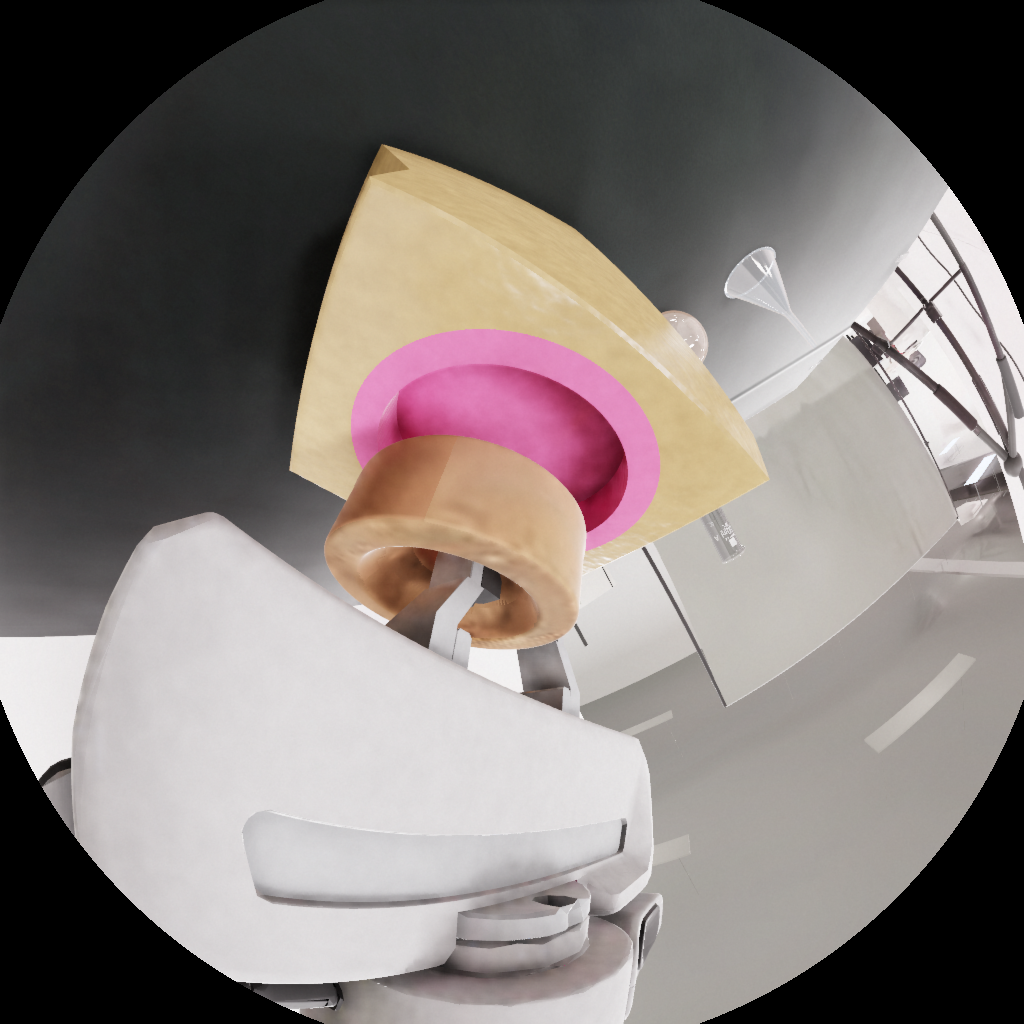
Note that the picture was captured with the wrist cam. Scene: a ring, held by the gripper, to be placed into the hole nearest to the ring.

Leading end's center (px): [468, 524]
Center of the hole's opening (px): [497, 475]
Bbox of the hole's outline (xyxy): [377, 364, 628, 545]
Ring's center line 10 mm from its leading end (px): [460, 548]
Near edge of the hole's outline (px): [530, 371]
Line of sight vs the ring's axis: 55 deg
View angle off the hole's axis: 49 deg
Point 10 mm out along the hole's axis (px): [491, 498]
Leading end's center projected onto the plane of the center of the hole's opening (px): [476, 495]
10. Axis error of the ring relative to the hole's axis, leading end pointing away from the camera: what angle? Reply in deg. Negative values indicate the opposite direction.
3
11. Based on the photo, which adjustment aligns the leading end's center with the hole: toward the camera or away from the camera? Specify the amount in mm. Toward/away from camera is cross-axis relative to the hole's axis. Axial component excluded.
Toward, 14 mm
